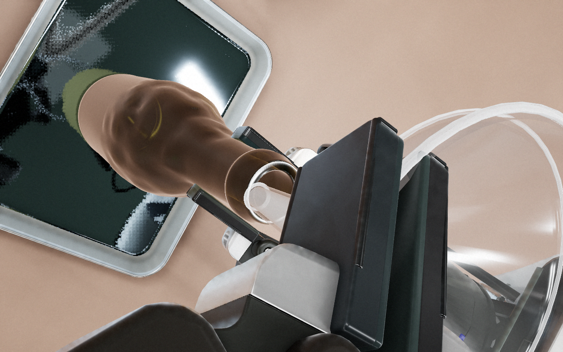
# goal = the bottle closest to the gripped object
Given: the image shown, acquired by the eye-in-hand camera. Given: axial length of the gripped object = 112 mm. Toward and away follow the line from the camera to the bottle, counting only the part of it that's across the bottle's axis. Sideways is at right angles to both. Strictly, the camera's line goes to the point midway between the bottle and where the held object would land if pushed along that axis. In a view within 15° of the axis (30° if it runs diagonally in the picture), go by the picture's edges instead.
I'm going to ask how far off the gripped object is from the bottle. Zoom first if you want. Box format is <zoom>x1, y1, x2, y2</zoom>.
<zoom>180, 120, 310, 250</zoom>
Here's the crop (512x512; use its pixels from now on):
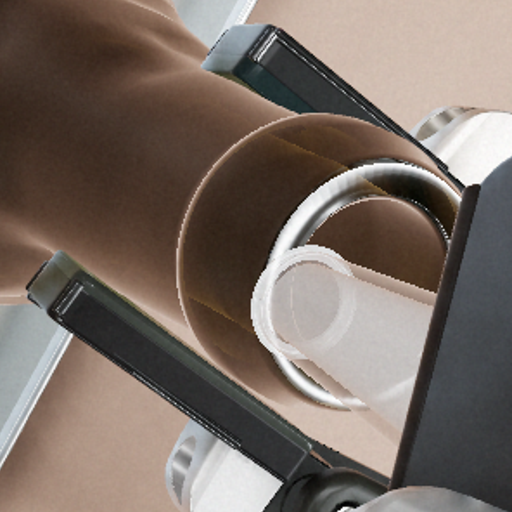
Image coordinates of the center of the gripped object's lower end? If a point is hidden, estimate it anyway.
(301, 300)
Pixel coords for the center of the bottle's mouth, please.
(376, 287)
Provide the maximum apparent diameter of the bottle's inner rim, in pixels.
186 px
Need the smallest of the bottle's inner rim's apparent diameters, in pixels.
155 px
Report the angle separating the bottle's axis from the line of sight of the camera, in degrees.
33 deg
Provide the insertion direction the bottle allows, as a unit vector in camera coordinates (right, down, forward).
[-0.49, -0.22, 0.84]
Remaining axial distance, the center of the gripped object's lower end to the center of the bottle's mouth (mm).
2.1 mm
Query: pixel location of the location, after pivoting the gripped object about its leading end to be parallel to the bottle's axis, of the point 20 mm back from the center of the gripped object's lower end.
(394, 353)
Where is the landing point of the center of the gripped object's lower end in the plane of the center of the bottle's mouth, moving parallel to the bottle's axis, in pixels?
(292, 295)
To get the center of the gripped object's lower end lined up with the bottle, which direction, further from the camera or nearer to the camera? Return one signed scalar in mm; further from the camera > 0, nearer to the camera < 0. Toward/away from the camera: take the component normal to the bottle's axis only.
8.9
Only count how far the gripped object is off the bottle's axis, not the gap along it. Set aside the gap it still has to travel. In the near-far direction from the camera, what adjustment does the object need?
Move it farther from the camera.
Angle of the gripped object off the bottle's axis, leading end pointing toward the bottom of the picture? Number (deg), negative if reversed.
0
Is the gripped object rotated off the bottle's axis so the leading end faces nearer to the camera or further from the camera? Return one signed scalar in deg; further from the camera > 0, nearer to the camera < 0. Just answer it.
-1
